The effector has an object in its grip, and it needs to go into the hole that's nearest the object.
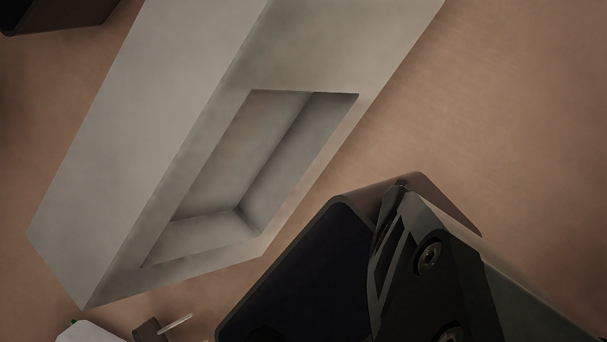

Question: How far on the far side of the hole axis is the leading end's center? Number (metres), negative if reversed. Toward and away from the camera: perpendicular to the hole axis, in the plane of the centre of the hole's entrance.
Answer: -0.0003
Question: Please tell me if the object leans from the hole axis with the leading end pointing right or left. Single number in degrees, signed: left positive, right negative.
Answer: -2
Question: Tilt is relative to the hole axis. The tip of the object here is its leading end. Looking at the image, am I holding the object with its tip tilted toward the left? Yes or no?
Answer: No
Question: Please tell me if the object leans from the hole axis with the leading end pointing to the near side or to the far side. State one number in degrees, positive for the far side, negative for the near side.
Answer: -5
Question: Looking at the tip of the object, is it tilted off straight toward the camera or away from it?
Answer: Toward
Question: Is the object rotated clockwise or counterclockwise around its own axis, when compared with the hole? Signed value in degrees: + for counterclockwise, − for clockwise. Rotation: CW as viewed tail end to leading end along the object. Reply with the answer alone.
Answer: -1
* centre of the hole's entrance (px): (256, 176)
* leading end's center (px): (317, 245)
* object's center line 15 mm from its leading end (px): (355, 288)
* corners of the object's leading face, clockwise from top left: (336, 190), (414, 166), (304, 284), (210, 334)
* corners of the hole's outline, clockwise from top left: (251, 89), (361, 93), (259, 236), (138, 268)
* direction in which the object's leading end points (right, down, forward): [-0.65, -0.71, 0.27]
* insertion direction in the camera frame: [-0.66, -0.66, 0.36]
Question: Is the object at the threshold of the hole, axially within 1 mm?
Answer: no
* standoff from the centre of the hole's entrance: 0.0272 m
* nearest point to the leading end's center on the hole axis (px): (320, 243)
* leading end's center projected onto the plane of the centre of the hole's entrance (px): (253, 178)
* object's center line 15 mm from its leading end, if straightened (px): (356, 286)
